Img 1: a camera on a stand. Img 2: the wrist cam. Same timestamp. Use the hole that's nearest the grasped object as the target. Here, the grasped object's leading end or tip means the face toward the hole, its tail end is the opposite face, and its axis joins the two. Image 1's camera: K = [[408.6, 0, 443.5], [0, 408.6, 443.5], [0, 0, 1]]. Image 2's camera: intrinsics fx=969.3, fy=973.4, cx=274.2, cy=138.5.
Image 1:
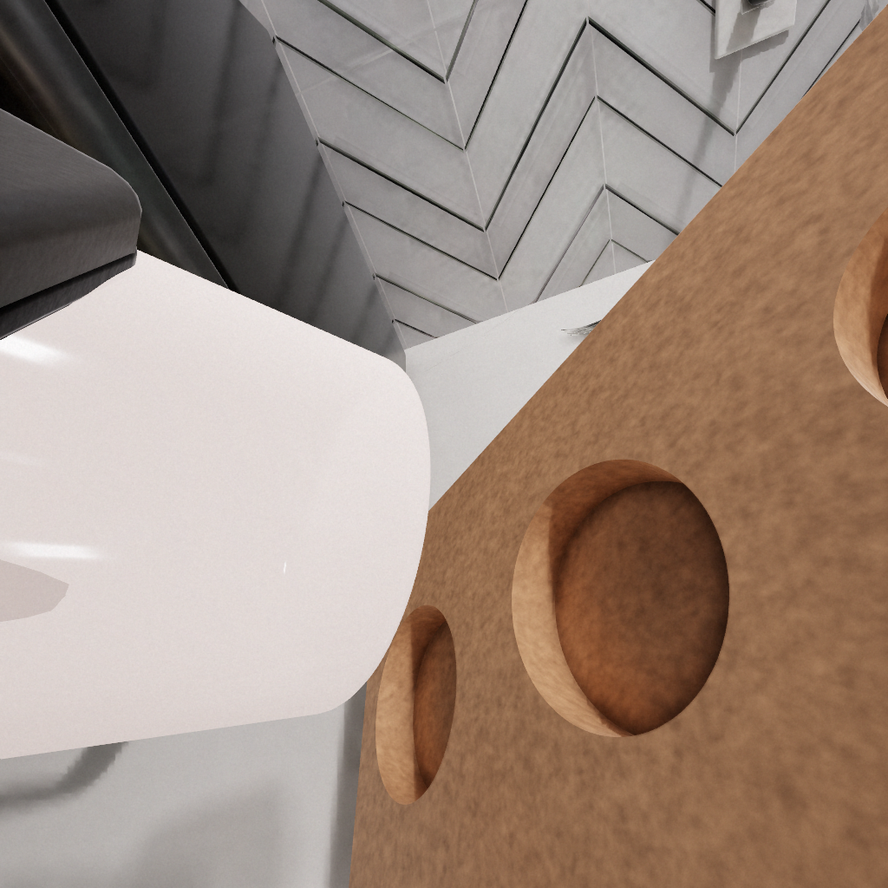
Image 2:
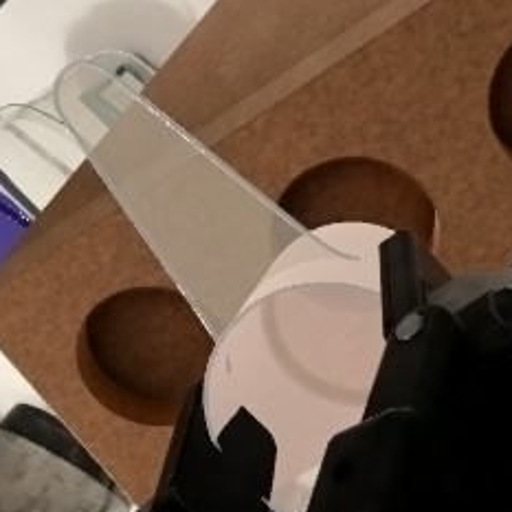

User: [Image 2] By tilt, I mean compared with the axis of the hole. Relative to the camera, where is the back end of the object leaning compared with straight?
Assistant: Toward the camera

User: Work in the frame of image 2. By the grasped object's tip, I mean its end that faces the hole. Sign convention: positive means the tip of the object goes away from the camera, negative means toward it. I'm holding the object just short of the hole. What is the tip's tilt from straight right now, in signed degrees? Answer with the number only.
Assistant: 8.2

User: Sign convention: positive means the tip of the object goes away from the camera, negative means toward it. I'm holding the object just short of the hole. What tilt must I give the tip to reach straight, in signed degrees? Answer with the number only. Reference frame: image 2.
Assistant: -8.2

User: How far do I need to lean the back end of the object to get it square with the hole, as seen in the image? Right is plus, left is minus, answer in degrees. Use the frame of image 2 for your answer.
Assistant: 6.3°

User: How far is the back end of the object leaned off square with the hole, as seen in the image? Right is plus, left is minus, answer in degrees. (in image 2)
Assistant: -6.3°

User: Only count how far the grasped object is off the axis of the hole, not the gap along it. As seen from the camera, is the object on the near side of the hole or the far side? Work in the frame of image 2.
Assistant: near

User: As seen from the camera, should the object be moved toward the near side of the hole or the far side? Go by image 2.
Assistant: far

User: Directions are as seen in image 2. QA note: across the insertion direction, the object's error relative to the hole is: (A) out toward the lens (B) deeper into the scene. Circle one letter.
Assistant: A
